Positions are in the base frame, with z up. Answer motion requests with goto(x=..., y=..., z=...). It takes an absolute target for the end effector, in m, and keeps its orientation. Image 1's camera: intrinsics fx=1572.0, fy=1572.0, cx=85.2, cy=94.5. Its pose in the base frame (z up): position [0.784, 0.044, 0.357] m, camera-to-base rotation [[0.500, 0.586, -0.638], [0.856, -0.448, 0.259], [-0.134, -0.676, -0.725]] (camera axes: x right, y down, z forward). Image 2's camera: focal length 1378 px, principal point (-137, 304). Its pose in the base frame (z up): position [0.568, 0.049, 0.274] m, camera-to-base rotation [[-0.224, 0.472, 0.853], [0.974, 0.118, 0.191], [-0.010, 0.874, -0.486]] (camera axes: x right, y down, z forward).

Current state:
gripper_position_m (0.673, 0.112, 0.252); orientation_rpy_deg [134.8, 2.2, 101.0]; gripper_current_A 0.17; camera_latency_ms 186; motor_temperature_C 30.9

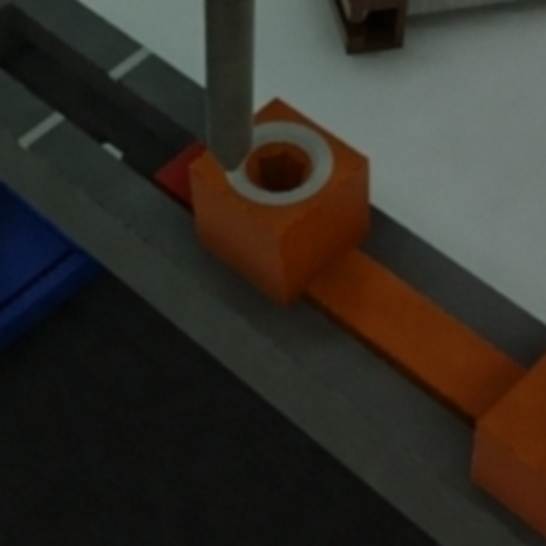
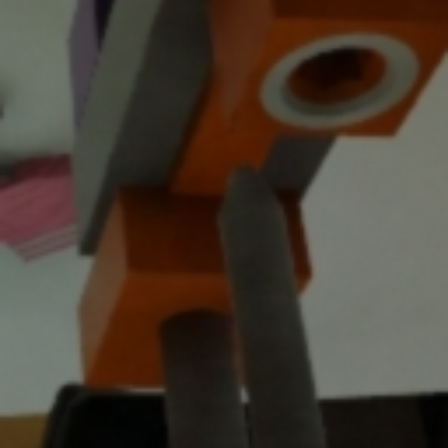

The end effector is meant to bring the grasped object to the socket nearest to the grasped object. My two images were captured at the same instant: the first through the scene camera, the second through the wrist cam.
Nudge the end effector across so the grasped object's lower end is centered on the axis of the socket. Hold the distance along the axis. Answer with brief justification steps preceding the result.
Now at (0.673, 0.112, 0.252)
Move by (-0.004, 0.010, 0.000)
x: 0.673 - 0.004 = 0.669
y: 0.112 + 0.010 = 0.122
z: 0.252 + 0.000 = 0.252
Answer: goto(x=0.669, y=0.122, z=0.252)
